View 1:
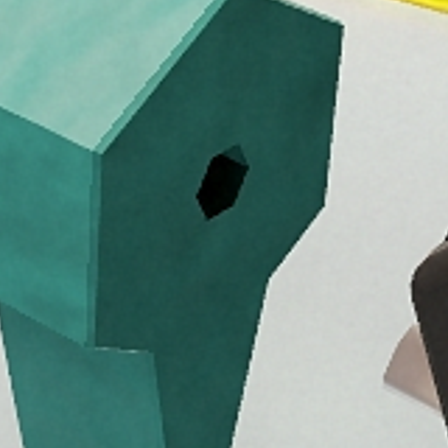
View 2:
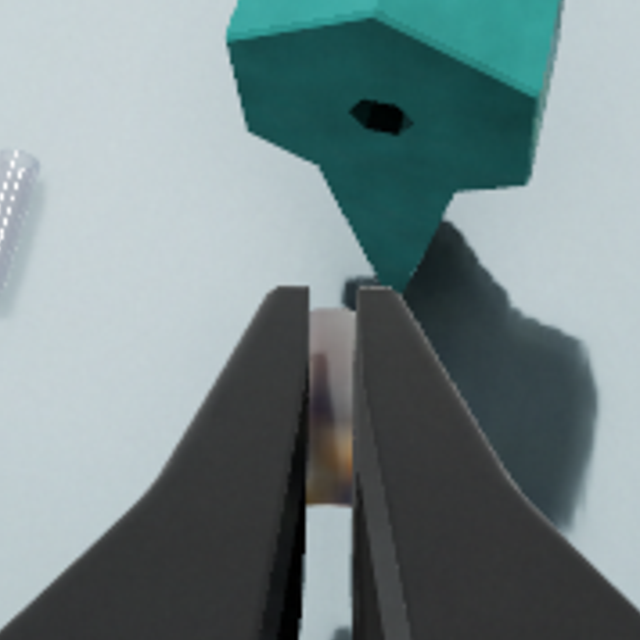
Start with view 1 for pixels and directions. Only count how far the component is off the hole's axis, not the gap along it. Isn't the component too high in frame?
No
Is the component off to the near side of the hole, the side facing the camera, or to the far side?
far
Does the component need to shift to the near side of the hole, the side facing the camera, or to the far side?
near
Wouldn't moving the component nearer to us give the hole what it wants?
Yes
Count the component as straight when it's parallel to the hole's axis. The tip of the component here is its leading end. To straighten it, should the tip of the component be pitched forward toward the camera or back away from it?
The tip should be pitched back away from the camera.
